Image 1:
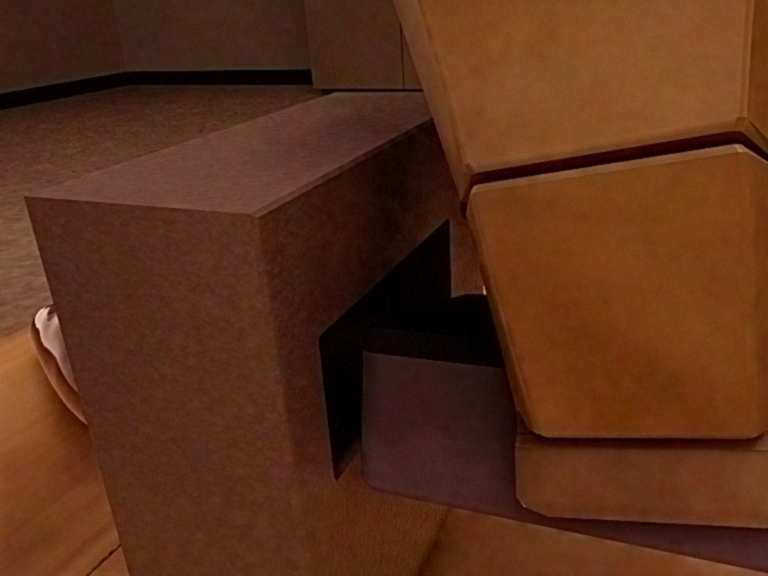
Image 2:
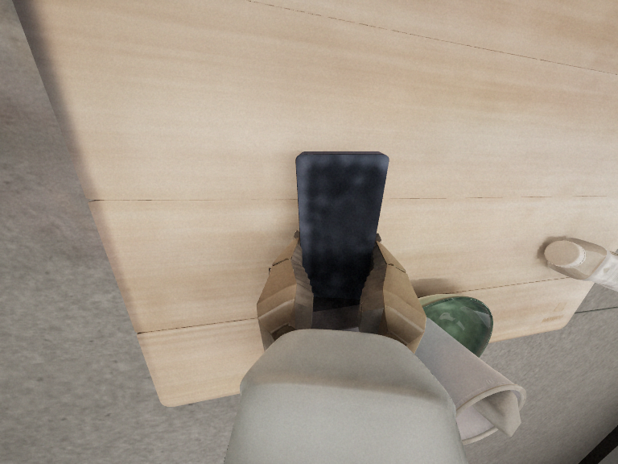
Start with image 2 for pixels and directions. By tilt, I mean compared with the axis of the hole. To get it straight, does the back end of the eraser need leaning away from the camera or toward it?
Away from the camera

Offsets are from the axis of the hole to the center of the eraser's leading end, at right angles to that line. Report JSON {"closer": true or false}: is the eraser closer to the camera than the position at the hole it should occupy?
{"closer": false}

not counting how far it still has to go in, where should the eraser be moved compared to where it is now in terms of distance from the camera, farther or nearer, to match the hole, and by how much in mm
nearer, 7.8 mm

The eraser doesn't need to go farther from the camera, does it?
No, it doesn't.

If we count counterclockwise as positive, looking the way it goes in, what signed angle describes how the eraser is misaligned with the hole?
-18°

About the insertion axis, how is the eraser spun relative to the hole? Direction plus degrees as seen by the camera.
CW 18°

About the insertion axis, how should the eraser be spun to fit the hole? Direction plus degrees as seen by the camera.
CCW 18°
